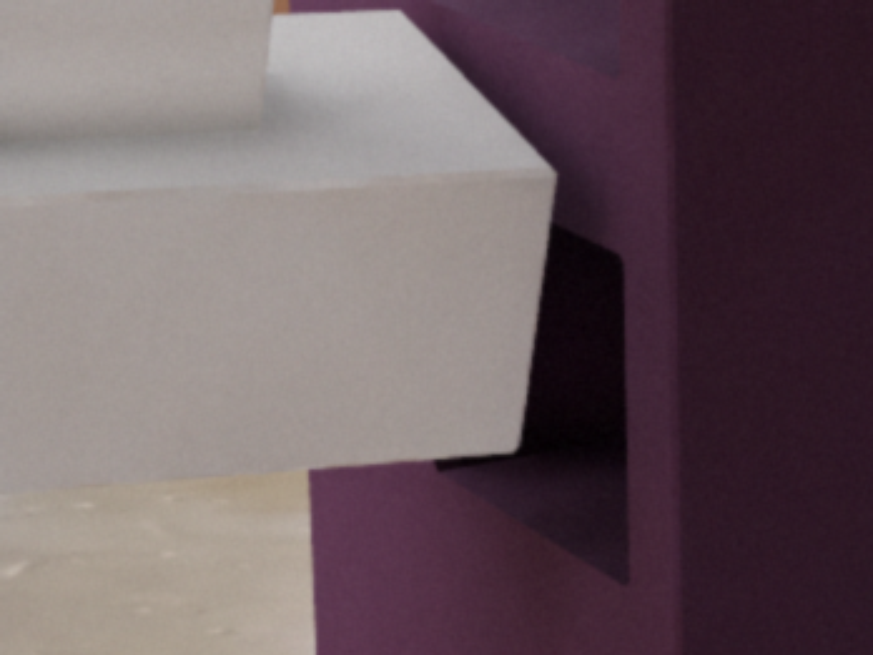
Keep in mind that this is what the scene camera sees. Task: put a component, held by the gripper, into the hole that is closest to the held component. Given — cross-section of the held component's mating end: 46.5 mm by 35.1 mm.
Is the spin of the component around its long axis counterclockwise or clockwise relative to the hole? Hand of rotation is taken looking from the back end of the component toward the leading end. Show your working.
Across its leading end, its midline runs from [443, 364] to [479, 85]
Matched to the hole, that would run from [455, 375] to [467, 76]
So it's rolled about 11° clockwise
=> clockwise
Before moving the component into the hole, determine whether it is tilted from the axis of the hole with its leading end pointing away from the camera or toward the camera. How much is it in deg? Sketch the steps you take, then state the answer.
If it were straight, the component would be seen about 65° from end-on
It's seen about 67° from end-on
Its back end leans 67 - 65 = 2° away from the camera, so its leading end points toward the camera
=> toward, 2°
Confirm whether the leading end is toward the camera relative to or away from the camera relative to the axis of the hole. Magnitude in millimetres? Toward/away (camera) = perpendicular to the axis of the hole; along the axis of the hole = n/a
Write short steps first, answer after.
Leading end at [461, 227], hole at [524, 368]
Gap along the axis ≈ 5.8 mm
Pushed straight in, it lands at [506, 220]
Its miss has a component of 6.6 px toward the camera
Scale that way ≈ 3.71 px/mm
Offset = 6.6 / 3.71 = 1.8 mm
=> toward, 1.8 mm
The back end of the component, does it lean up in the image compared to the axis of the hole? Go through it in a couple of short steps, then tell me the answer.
Leading end at [461, 227]
50 mm back along its center line: [43, 251]
If it were straight, that would be at [52, 290]
The difference has a component of 39.7 px up in the image
At about 9.12 px/mm, that's 39.7 / 9.12 = 4.4 mm
Its back end leans asin(4.4 / 50) = 5° that way, so its leading end points down in the image
=> yes
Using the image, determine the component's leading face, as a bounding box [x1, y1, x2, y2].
[371, 7, 561, 455]
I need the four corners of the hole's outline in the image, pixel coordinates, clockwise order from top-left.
[424, 160], [623, 256], [629, 589], [434, 470]
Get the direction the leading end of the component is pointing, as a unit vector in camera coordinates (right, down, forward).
[0.90, -0.08, 0.42]
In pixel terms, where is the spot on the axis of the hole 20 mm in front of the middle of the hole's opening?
[367, 395]
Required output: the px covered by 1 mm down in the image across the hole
8.7
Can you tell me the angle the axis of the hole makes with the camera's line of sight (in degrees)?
65°
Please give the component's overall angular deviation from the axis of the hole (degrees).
5°
